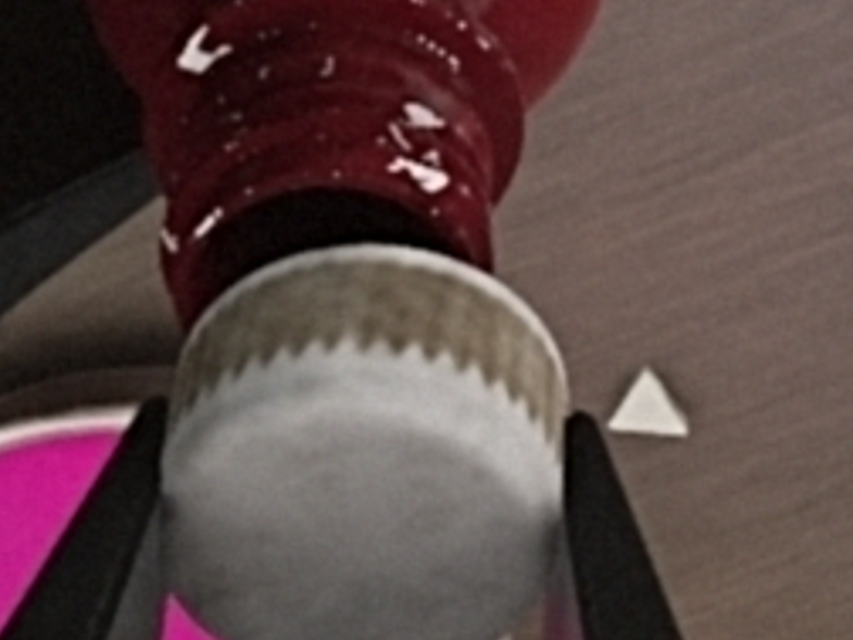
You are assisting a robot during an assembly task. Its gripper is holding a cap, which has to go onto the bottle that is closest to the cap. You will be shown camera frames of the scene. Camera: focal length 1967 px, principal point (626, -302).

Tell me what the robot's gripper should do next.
Tilt the cap's tail end 3 deg to the right, pivoting on its leading end. Move the cap 4.1 mm to the left and 4.3 mm nearer to the camera. Then guide it straight on.

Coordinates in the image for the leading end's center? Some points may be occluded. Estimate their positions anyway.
(372, 395)

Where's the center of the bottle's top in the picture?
(325, 294)

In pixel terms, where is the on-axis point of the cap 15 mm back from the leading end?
(354, 552)

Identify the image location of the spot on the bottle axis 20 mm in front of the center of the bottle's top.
(312, 495)

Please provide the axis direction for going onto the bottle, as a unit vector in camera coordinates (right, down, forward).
[-0.09, -0.44, 0.89]

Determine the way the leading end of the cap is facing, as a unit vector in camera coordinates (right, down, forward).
[-0.03, -0.42, 0.91]

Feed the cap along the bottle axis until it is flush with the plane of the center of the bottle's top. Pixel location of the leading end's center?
(374, 335)
